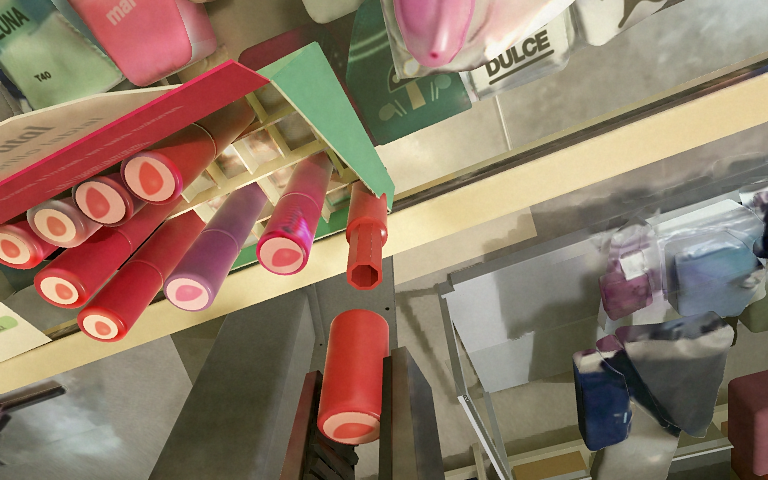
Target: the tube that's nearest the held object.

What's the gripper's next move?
Tilt the held object's rear end 6 deg towards the camera, pivoting on its leading end. Then slide it straight on.
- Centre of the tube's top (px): [364, 276]
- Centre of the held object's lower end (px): [359, 328]
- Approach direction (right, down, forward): [-0.01, -0.52, 0.86]
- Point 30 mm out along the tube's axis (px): [360, 339]
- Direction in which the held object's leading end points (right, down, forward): [0.01, -0.60, 0.80]
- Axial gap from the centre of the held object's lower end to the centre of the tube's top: 25.0 mm
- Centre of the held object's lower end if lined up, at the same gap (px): [361, 327]
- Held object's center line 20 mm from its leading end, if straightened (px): [356, 384]
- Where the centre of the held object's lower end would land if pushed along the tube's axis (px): [363, 277]
